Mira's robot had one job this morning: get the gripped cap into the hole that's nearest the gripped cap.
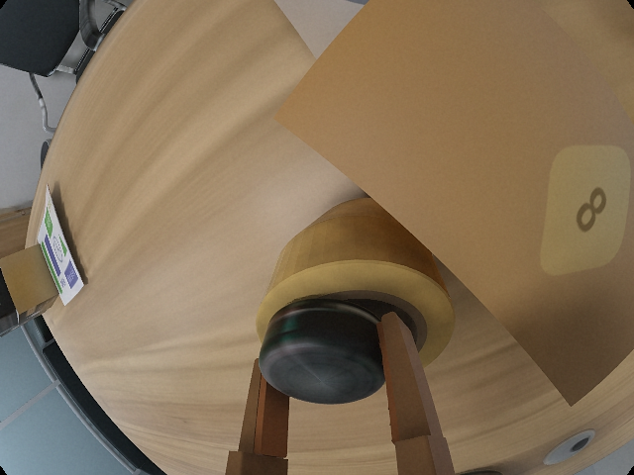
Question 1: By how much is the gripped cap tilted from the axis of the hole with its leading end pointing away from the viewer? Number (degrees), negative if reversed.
0
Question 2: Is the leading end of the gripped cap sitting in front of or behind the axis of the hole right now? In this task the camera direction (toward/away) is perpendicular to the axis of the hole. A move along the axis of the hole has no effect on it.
In front
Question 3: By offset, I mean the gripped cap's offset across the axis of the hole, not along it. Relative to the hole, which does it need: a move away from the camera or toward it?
away
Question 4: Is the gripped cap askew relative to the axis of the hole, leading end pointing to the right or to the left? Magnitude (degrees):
Right, 1°
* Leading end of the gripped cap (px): (327, 340)
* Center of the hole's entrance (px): (355, 343)
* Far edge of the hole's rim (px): (352, 374)
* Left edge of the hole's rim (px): (294, 340)
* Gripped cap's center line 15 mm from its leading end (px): (322, 377)
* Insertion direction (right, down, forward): [0.09, -0.51, 0.86]
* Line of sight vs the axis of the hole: 53°
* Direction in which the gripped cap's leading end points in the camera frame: [0.11, -0.50, 0.86]
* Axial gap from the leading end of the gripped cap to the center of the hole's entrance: 1.7 mm
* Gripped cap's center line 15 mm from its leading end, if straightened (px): (323, 377)
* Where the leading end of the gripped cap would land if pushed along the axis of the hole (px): (327, 336)
